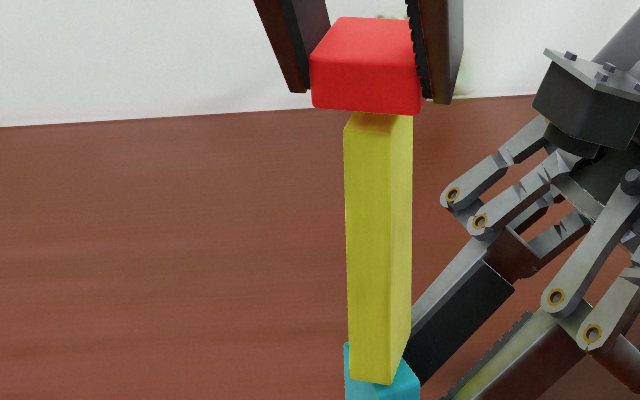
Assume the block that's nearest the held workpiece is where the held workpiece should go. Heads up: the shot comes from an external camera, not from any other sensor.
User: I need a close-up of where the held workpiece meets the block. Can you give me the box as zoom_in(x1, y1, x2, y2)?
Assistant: zoom_in(310, 0, 490, 180)
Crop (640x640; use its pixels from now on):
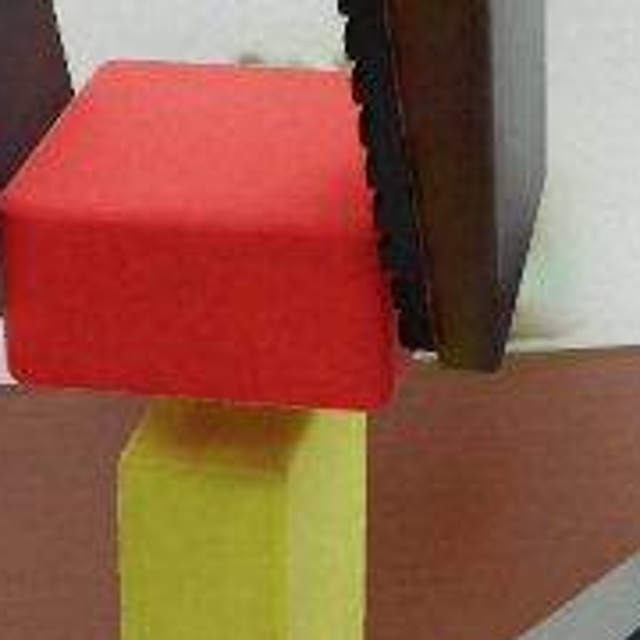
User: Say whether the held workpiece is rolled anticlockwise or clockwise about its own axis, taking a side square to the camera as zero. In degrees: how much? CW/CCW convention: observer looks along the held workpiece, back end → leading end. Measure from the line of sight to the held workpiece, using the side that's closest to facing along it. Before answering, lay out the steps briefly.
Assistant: Across its leading end, its midline runs from [56, 306] to [431, 333]
Square to the camera, that would run from [48, 328] to [435, 310]
So it's rolled about 16° clockwise
Final answer: 16 degrees clockwise
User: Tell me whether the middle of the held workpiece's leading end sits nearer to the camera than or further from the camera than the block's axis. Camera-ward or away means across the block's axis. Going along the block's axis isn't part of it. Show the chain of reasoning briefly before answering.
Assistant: Leading end at [241, 319], block at [245, 383]
Gap along the axis ≈ 6.7 mm
Pushed straight on, it lands at [243, 398]
Its miss has a component of 14.9 px nearer to the camera
Scale that way ≈ 5.88 px/mm
Offset = 14.9 / 5.88 = 2.5 mm
Final answer: Nearer
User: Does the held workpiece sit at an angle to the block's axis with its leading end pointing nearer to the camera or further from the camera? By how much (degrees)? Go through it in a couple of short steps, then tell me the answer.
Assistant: If it were straight, the held workpiece would be seen about 64° from end-on
It's seen about 65° from end-on
Its back end leans 65 - 64 = 1° further from the camera, so its leading end points nearer to the camera
Final answer: 1 degree nearer
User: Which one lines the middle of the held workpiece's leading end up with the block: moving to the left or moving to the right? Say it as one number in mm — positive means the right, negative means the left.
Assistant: 0.2
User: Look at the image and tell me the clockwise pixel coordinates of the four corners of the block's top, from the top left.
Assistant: [208, 298], [369, 313], [285, 475], [113, 457]
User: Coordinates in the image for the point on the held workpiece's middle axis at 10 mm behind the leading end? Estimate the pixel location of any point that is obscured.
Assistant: [236, 199]
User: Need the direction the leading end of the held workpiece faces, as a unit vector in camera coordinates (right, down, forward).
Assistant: [0.06, 0.86, 0.51]
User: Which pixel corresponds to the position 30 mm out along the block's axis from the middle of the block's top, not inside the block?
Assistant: [238, 22]
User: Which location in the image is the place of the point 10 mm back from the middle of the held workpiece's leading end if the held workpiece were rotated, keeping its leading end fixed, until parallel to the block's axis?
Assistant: [239, 200]
